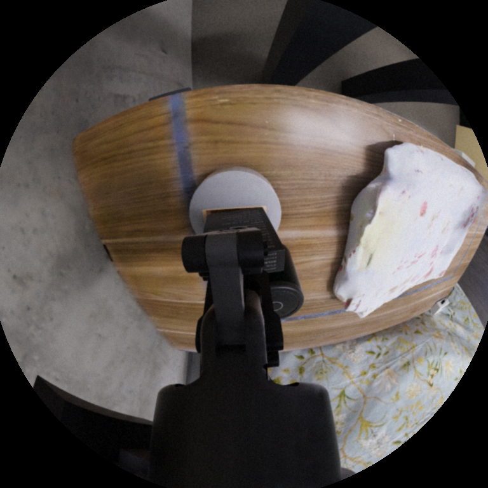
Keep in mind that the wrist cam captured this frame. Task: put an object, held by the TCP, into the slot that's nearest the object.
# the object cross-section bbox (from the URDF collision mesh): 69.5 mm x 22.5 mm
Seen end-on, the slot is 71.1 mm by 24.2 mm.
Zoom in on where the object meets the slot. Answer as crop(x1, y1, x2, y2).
crop(180, 170, 280, 270)
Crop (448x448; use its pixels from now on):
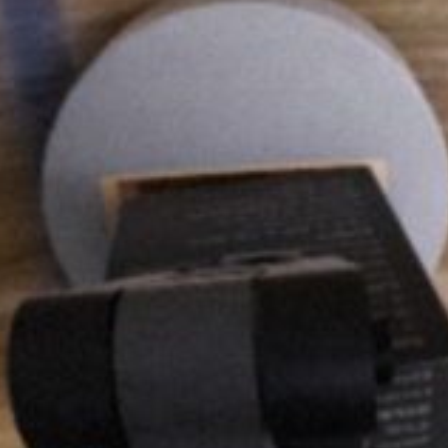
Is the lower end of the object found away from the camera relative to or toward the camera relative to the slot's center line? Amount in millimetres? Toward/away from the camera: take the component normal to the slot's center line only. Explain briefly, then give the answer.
Leading end at (250, 218), slot at (244, 210)
Gap along the axis ≈ 5.2 mm
Pushed straight in, it lands at (250, 210)
Its miss has a component of 1.1 px toward the camera
Scale that way ≈ 3.17 px/mm
Offset = 1.1 / 3.17 = 0.3 mm
=> 0.3 mm toward
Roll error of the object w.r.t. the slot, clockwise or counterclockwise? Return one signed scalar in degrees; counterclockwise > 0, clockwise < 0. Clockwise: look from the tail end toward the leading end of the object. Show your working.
Across its leading end, its midline runs from (127, 235) to (373, 203)
Matched to the slot, that would run from (126, 232) to (373, 207)
So it's rolled about 2° counterclockwise
=> +2
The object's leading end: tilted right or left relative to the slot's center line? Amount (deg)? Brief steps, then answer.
Leading end at (250, 218)
10 mm back along its center line: (252, 234)
If it were straight, that would be at (248, 235)
The difference has a component of 3.5 px right
At about 3.74 px/mm, that's 3.5 / 3.74 = 0.9 mm
Its tail end leans asin(0.9 / 10) = 5° that way, so its leading end points left
=> 5 deg left
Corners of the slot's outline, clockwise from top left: (116, 180), (369, 165), (370, 242), (129, 255)
